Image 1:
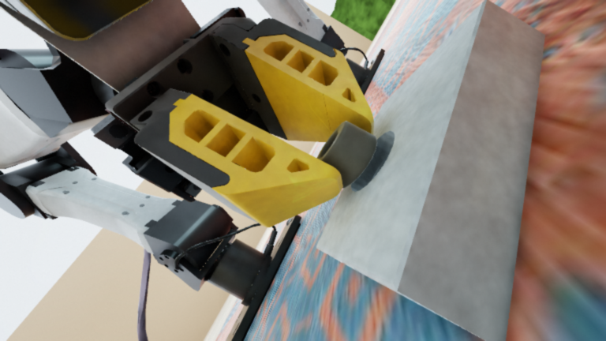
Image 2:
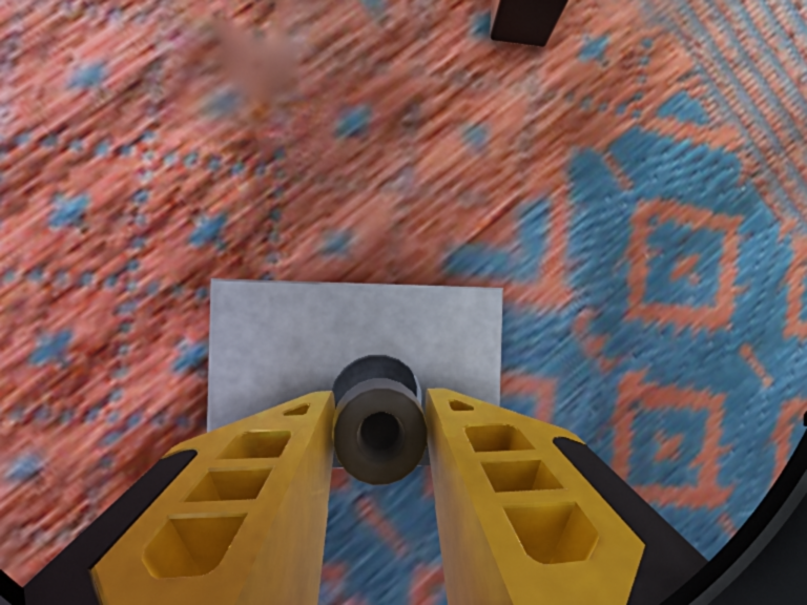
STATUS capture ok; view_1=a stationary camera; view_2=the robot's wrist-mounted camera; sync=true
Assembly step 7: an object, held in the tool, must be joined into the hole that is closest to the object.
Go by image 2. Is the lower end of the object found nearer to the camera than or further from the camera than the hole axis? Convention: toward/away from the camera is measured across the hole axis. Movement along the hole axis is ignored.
further

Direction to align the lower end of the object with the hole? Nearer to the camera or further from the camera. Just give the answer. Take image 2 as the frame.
nearer

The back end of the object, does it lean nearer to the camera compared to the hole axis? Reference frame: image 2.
yes

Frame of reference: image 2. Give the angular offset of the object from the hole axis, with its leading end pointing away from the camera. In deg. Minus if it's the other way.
5
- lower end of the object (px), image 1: [356, 163]
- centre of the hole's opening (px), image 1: [370, 161]
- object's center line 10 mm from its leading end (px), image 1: [336, 150]
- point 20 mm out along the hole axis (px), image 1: [325, 135]
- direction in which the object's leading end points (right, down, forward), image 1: [0.84, 0.53, 0.11]
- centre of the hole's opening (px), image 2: [376, 400]
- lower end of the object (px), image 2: [378, 423]
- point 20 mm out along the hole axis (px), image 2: [381, 423]
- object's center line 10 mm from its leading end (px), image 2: [380, 433]
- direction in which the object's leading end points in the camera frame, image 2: [-0.11, 0.09, 0.99]
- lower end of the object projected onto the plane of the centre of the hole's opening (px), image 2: [378, 420]
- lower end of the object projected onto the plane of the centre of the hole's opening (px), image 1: [362, 167]
